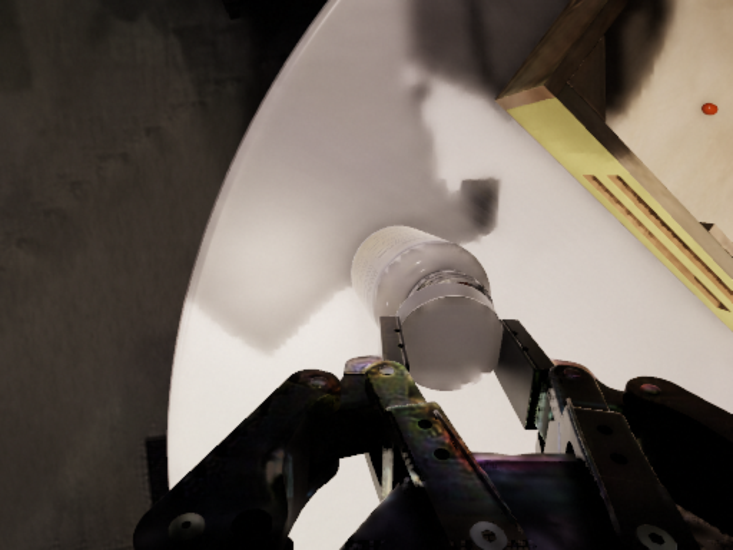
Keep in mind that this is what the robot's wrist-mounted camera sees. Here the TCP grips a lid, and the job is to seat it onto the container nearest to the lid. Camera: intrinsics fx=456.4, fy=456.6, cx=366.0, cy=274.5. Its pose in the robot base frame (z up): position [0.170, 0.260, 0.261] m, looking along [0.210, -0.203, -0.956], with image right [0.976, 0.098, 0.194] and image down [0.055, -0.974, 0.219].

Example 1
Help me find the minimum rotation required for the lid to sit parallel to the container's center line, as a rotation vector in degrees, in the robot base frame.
[-11, 10, 0]
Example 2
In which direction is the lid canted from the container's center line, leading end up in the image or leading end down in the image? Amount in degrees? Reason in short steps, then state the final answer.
Leading end at (444, 330)
10 mm back along its center line: (449, 344)
If it were straight, that would be at (454, 339)
The difference has a component of 4.5 px down in the image
At about 2.64 px/mm, that's 4.5 / 2.64 = 1.7 mm
Its tail end leans asin(1.7 / 10) = 10° that way, so its leading end points up in the image
Answer: 10 degrees up
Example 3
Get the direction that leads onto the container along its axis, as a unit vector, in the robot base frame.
[0.00, 0.00, -1.00]
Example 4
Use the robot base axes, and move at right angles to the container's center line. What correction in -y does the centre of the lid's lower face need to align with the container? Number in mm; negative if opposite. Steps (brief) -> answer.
Move right ≈ 8.3 mm, along [0.99, 0.10, 0.00]
Move down in the image ≈ 0.1 mm, along [0.10, -0.99, 0.00]
y: 8.3 × 0.1 + 0.1 × -0.99 = 0.7 mm
Answer: -0.7
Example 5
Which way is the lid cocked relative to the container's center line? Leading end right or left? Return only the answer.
right
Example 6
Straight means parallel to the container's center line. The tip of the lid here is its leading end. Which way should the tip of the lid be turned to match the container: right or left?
Left
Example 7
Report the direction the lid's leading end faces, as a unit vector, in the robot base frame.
[0.16, 0.19, -0.97]
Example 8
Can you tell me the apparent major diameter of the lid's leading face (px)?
106
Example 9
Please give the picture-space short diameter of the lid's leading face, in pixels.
91
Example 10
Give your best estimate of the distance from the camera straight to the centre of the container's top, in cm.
18.8 cm
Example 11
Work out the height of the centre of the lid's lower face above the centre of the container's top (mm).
10.3
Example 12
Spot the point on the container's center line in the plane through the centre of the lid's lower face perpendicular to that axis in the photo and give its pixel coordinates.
(465, 329)
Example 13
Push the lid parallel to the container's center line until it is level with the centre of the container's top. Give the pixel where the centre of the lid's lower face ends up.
(435, 321)
